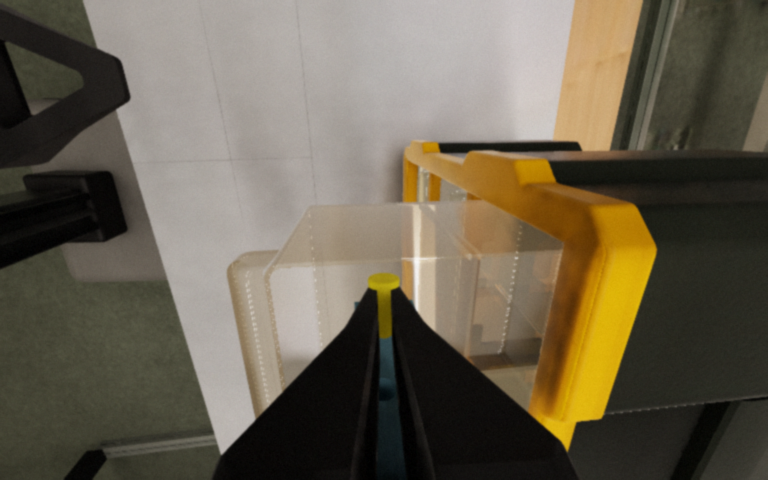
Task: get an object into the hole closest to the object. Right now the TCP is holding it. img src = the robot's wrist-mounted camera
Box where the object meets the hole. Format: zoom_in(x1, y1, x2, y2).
zoom_in(290, 230, 490, 430)
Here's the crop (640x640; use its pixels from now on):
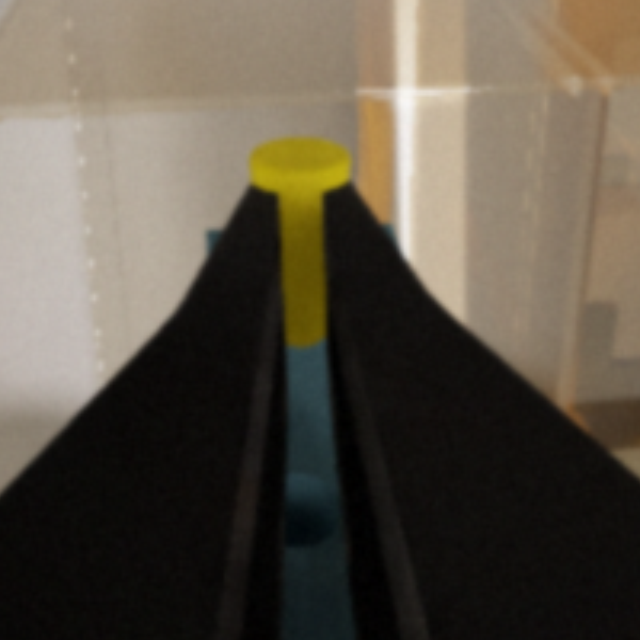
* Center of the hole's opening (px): x=295, y=508
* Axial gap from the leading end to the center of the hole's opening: 0.0256 m
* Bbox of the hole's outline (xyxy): [250, 473, 341, 547]
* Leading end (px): x=299, y=341
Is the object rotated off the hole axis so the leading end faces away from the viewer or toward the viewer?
Toward
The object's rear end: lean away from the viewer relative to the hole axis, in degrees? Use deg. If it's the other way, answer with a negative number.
+6
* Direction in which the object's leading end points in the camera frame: [0.00, 0.97, 0.24]
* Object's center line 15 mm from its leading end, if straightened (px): x=302, y=233
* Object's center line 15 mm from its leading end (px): x=299, y=226
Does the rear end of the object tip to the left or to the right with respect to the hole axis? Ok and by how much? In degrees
1 degree left
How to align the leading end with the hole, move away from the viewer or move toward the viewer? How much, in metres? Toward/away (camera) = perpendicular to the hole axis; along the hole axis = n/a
0.0005 m toward
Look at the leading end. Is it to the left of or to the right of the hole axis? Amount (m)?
0.0000 m
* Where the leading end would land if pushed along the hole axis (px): x=295, y=505
